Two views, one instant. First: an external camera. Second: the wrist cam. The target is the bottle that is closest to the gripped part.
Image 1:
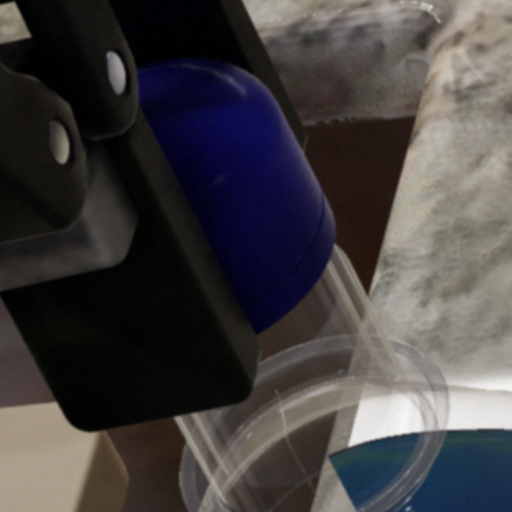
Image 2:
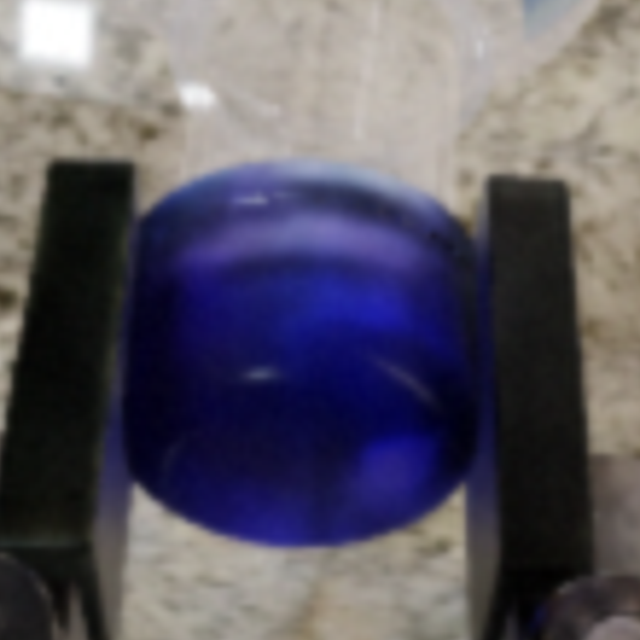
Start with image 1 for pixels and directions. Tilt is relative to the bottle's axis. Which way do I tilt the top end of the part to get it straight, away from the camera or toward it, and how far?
Toward the camera, 3 degrees

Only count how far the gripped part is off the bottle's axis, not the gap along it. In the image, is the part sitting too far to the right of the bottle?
No

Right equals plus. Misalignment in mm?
-2 mm
